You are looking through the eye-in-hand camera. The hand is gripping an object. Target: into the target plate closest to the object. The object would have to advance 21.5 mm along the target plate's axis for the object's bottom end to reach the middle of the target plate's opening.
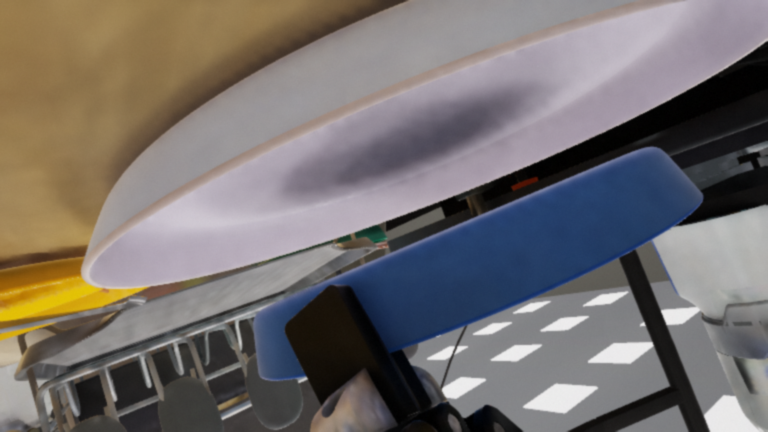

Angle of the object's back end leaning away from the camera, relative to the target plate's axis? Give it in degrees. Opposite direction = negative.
1
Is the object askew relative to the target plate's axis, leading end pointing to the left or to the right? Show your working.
Leading end at (444, 230)
20 mm back along its center line: (462, 273)
If it were straight, that would be at (460, 274)
The difference has a component of 2.3 px to the right
At about 2.33 px/mm, that's 2.3 / 2.33 = 1.0 mm
Its back end leans asin(1.0 / 20) = 3° that way, so its leading end points to the left
Final answer: Left
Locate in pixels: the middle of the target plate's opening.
(425, 180)
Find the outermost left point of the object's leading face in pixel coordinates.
(269, 304)
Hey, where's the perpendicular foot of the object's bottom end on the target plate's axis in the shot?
(444, 230)
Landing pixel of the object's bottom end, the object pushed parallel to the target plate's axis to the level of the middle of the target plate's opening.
(426, 184)
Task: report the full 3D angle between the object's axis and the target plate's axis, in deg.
3°
